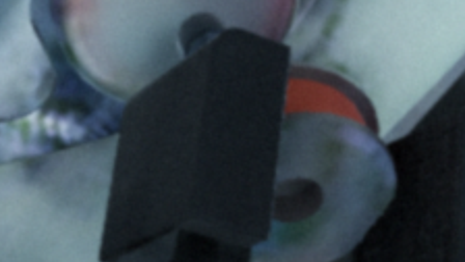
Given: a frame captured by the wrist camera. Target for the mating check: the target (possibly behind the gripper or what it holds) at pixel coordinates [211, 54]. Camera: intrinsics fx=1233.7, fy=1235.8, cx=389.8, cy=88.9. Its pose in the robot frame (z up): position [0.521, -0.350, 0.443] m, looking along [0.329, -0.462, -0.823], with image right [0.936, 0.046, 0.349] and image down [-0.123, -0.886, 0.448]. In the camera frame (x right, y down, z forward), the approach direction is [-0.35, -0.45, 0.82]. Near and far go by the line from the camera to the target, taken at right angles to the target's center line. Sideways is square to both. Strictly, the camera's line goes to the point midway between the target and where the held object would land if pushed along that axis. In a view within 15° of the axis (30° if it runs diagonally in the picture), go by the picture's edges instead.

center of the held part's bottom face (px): (277, 141)
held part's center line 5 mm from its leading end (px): (285, 173)
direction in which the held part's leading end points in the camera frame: [-0.22, -0.63, 0.75]
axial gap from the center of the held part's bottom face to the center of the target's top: 5.2 mm
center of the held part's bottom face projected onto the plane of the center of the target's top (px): (264, 117)
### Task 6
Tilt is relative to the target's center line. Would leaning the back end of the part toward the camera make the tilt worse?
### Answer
No
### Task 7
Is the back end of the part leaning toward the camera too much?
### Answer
No
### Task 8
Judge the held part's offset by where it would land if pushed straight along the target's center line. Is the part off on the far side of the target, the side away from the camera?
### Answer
Yes
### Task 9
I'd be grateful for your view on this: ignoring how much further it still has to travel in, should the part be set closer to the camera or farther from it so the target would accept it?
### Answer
closer
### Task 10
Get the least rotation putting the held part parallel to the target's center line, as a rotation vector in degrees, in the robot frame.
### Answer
[-11, 7, 0]
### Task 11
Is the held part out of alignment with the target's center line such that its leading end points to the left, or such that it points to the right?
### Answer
right
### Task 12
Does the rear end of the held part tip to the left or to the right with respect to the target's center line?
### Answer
left
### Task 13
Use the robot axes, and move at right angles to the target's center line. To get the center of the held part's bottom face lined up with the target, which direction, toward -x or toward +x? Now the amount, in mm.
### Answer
-x, 5.6 mm
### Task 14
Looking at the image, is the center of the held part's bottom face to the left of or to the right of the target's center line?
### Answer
right
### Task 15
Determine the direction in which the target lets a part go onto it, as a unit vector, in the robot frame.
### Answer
[0.00, 0.00, -1.00]
